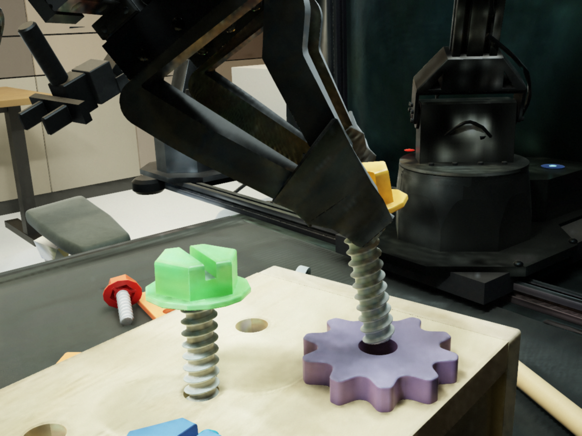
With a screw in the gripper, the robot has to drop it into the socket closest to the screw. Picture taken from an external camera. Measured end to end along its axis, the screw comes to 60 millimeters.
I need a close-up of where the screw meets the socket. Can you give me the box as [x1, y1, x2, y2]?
[310, 230, 460, 380]
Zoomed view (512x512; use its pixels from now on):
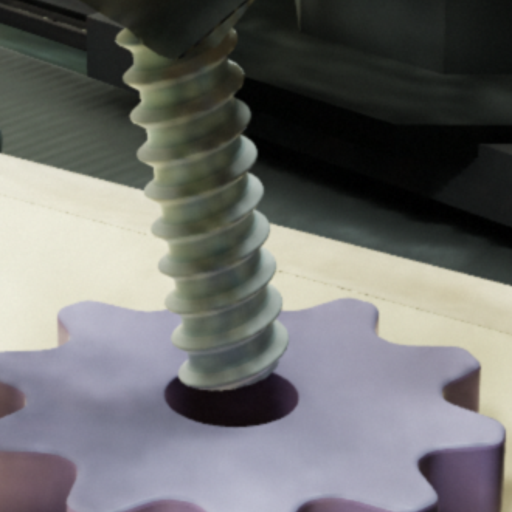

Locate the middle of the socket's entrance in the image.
(231, 394)

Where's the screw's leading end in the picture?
(231, 371)

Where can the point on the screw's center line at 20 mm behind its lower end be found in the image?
(198, 188)

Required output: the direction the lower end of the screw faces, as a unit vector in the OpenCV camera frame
[0.19, 0.95, 0.25]

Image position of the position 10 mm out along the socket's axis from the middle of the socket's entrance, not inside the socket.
(231, 303)

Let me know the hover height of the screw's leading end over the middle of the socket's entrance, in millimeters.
2.3

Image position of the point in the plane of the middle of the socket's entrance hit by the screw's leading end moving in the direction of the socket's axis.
(231, 392)

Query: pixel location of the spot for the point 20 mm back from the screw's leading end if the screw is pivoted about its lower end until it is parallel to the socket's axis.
(231, 187)

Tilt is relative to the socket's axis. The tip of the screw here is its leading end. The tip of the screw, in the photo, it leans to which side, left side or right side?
right

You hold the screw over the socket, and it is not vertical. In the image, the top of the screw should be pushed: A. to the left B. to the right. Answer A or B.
B

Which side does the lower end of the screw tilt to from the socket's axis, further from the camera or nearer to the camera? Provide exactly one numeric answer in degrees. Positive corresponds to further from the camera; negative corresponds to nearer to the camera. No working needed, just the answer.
-1
